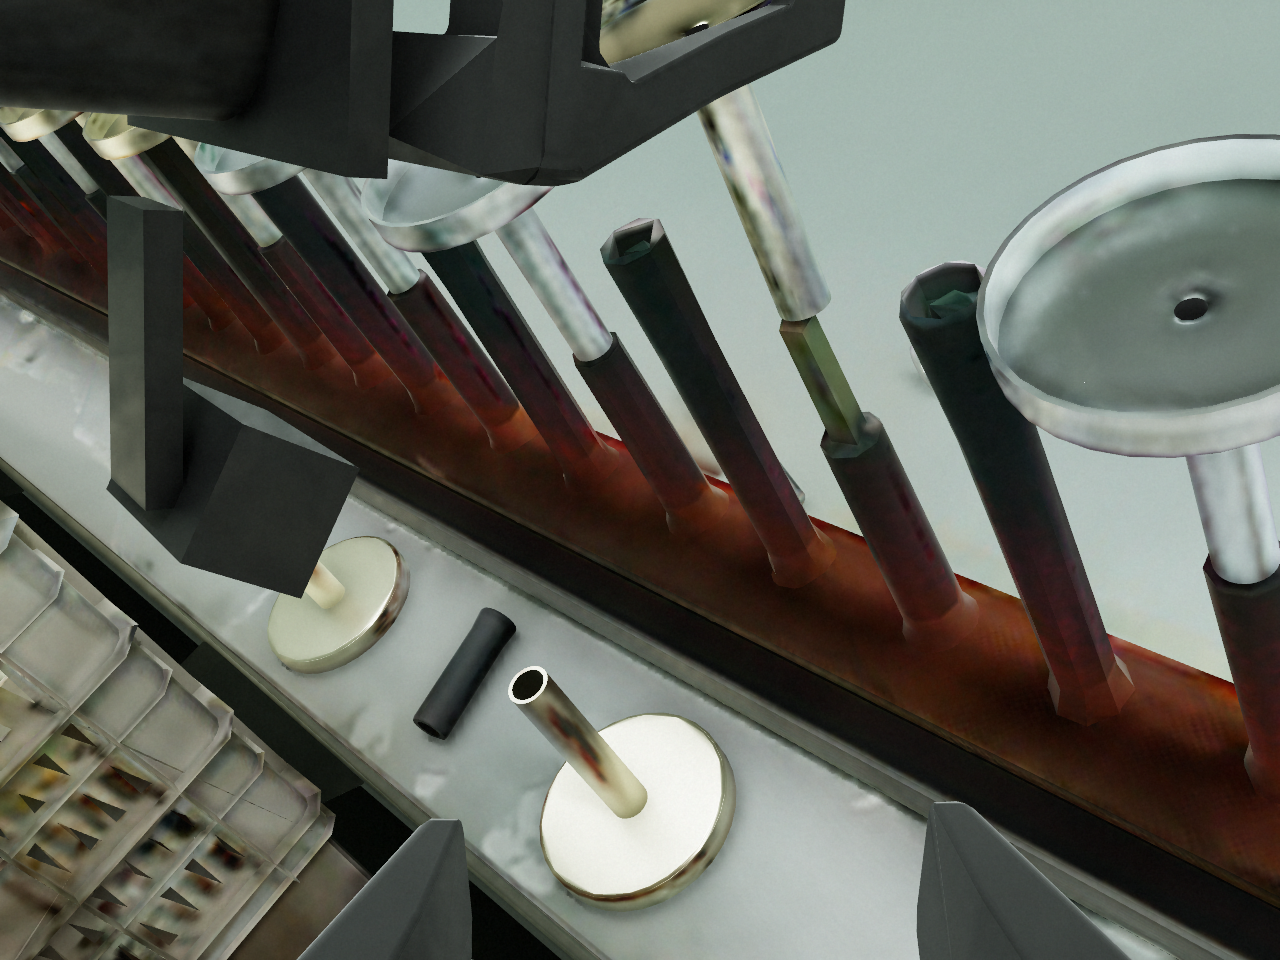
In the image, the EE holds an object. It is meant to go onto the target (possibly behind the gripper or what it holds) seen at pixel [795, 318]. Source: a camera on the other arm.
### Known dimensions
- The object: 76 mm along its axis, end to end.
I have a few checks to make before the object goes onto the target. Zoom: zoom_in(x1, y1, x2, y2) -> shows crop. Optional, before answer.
zoom_in(750, 190, 950, 390)
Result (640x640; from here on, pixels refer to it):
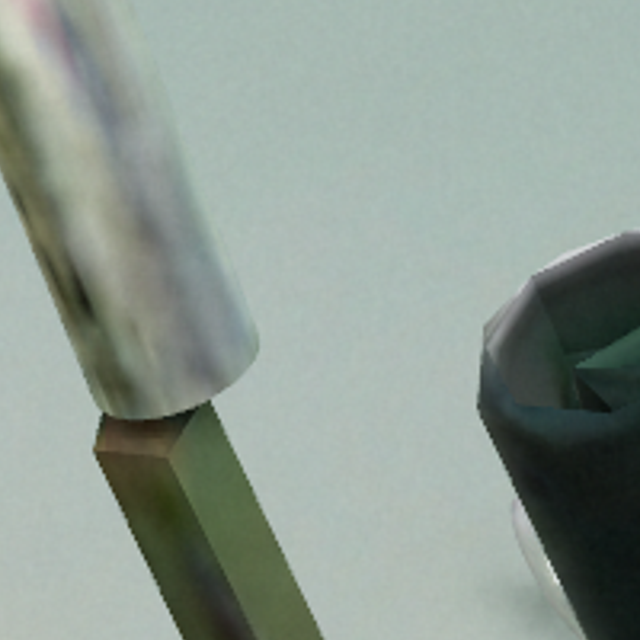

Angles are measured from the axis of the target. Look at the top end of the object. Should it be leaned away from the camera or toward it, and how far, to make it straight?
Toward the camera, 7 degrees

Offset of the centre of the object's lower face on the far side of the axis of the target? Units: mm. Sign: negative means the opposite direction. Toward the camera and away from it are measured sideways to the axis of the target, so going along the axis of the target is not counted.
1.7

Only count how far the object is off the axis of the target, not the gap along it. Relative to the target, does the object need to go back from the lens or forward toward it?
Forward toward the lens, 1.7 mm.

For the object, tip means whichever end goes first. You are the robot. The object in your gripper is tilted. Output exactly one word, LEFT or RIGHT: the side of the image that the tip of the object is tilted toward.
LEFT

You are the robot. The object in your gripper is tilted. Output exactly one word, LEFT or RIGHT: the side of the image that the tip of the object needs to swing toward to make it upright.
RIGHT

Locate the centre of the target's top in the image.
(144,412)

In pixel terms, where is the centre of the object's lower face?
(175,366)

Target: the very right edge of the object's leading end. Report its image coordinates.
(257,331)

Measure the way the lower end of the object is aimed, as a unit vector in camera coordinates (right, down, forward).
[0.39, 0.74, 0.55]

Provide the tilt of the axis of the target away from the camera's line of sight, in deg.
53

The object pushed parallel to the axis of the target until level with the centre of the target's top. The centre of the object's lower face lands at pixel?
(181,378)

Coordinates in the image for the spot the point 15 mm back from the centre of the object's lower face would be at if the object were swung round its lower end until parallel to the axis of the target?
(99,206)
